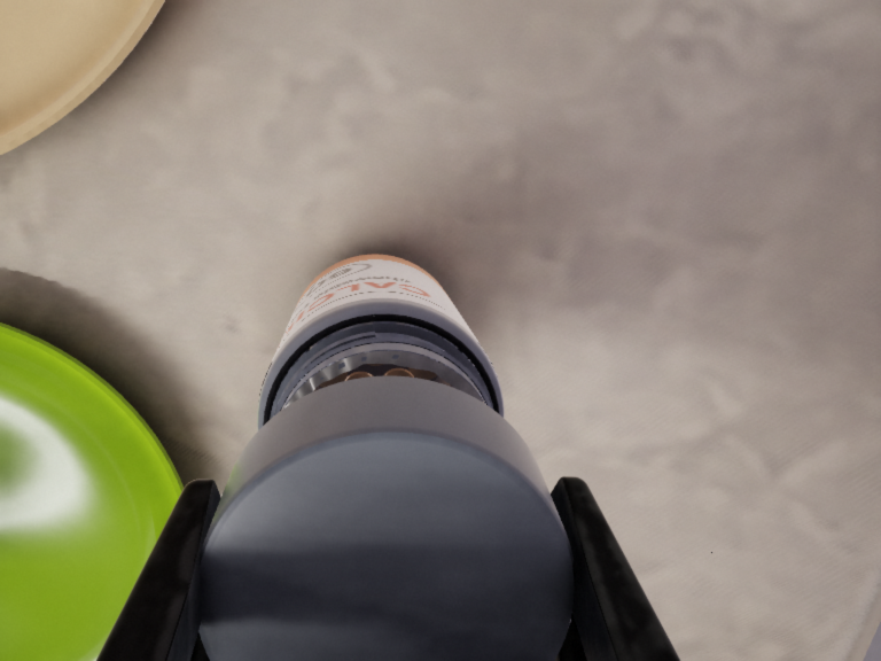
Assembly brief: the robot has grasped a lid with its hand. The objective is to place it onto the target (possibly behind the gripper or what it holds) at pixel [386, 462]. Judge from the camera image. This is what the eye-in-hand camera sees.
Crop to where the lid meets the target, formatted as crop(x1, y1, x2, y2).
crop(210, 111, 760, 661)
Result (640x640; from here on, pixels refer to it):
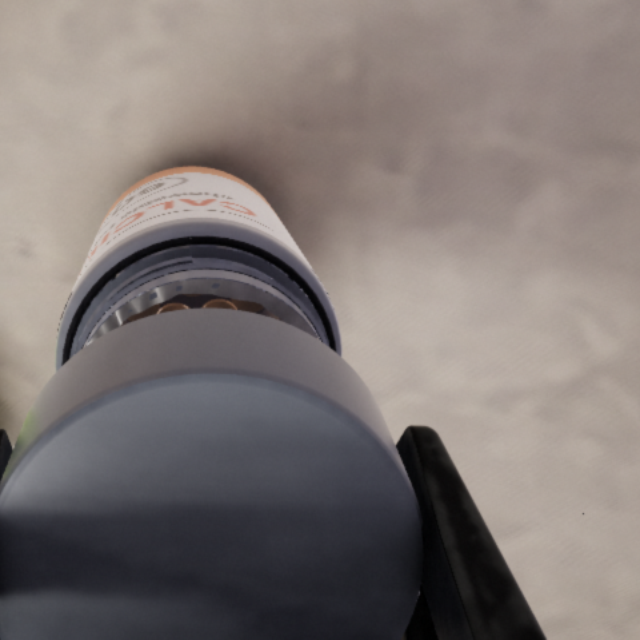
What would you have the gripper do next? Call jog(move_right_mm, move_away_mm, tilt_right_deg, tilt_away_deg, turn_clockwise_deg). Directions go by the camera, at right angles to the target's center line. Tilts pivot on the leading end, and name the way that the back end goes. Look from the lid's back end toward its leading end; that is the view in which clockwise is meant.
jog(0.7, -2.0, 2, -4, 0)
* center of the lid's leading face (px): [206, 487]
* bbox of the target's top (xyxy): [68, 279, 338, 531]
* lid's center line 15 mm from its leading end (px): [207, 559]
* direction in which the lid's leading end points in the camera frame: [-0.07, -0.29, 0.95]
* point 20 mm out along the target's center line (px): [210, 467]
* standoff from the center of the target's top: 21 mm
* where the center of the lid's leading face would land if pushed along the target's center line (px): [201, 421]
